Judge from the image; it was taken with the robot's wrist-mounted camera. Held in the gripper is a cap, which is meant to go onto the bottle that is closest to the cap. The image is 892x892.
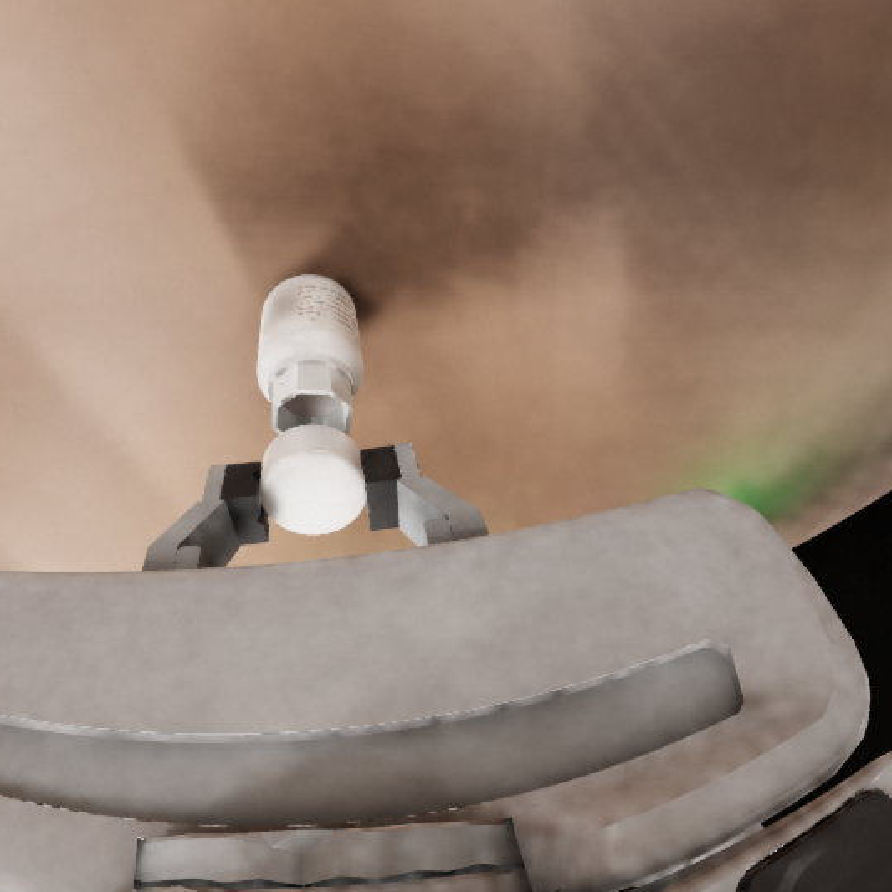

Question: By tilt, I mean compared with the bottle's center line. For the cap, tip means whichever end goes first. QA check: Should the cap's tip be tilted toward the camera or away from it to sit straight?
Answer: The tip should be tilted 16° toward the camera.
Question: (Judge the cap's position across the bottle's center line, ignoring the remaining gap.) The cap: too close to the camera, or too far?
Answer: Too far
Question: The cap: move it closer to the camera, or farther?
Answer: Closer
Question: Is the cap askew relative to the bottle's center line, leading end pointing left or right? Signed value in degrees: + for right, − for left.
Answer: 1
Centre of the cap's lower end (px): (312, 466)
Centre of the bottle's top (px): (311, 419)
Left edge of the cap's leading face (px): (262, 467)
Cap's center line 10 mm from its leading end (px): (313, 487)
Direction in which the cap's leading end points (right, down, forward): [-0.08, -0.44, 0.90]
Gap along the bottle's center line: 6.5 mm
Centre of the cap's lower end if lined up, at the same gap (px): (312, 436)
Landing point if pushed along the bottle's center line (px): (312, 449)
